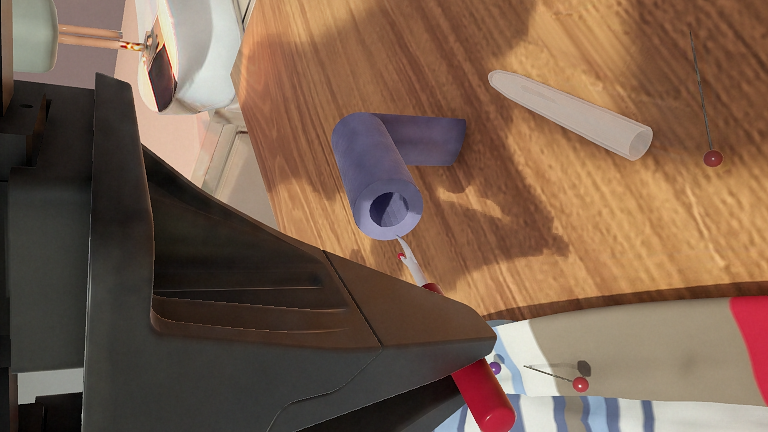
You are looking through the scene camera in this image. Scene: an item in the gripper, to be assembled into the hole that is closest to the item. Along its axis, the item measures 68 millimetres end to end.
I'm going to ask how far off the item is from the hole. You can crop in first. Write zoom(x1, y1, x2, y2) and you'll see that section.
zoom(340, 180, 500, 340)
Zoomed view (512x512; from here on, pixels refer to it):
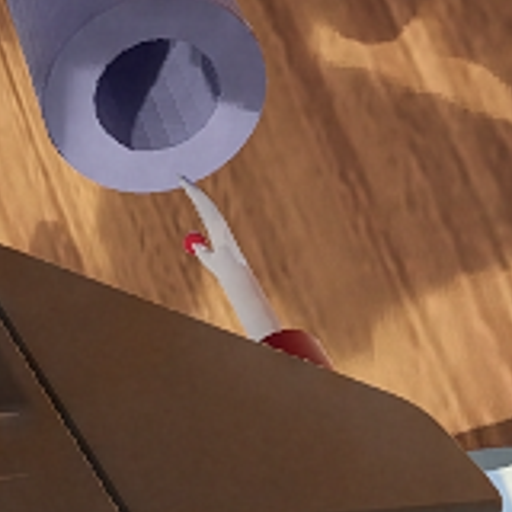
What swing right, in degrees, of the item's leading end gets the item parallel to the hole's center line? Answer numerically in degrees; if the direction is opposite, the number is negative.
3
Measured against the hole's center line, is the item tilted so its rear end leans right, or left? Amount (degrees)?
right, 3°
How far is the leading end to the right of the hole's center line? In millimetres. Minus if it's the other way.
-0.6
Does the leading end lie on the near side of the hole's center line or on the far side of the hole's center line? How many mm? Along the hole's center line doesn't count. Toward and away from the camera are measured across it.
near side, 0.9 mm
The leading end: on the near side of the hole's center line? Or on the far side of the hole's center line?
near side
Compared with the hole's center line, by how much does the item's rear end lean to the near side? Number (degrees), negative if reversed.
3
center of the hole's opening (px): (156, 96)
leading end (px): (182, 175)
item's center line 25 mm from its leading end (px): (269, 335)
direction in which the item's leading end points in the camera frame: [-0.23, -0.44, 0.87]
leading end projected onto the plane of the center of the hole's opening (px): (147, 91)
